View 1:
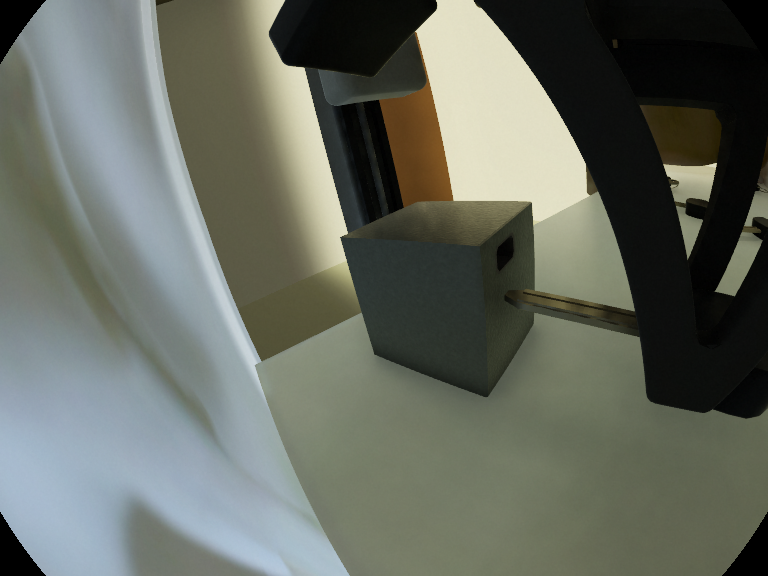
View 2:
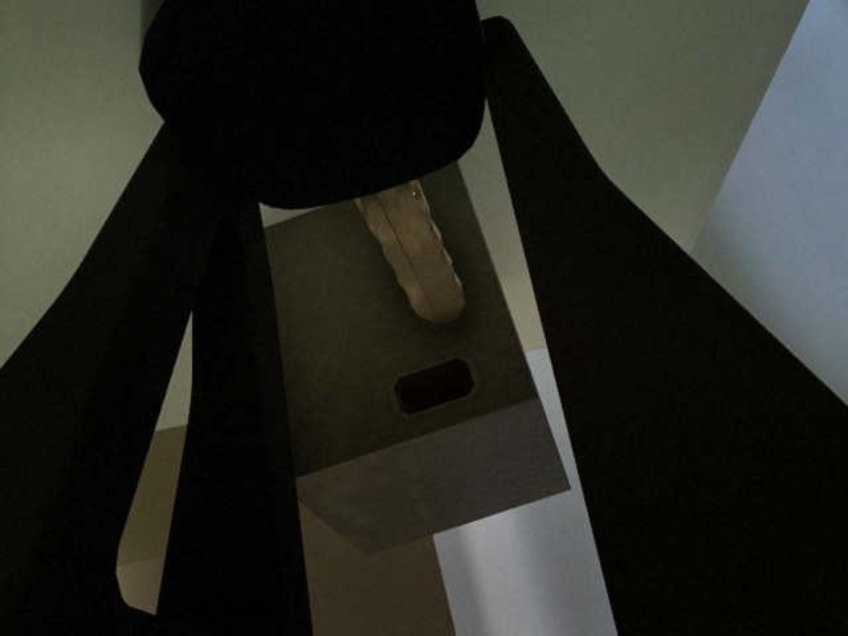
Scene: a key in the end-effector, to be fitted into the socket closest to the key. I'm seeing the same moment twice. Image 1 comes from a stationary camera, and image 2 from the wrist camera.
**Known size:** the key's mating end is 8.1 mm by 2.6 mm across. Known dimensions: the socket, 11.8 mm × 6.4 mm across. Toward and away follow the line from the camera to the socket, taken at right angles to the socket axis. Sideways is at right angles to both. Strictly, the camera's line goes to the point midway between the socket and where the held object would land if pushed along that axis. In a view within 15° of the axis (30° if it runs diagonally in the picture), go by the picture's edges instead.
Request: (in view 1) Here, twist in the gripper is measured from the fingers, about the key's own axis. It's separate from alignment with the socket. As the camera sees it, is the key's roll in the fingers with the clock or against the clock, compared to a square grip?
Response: against the clock
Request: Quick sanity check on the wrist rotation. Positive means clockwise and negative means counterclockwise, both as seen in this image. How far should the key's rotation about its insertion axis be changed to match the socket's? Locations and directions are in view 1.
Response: -4°
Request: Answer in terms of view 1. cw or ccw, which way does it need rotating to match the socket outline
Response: ccw
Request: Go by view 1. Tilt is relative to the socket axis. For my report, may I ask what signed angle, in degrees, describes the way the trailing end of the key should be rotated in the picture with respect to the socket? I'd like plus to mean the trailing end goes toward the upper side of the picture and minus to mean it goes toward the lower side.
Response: +2°
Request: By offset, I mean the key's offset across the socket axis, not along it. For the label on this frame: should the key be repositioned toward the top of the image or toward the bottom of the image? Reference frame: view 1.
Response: Top
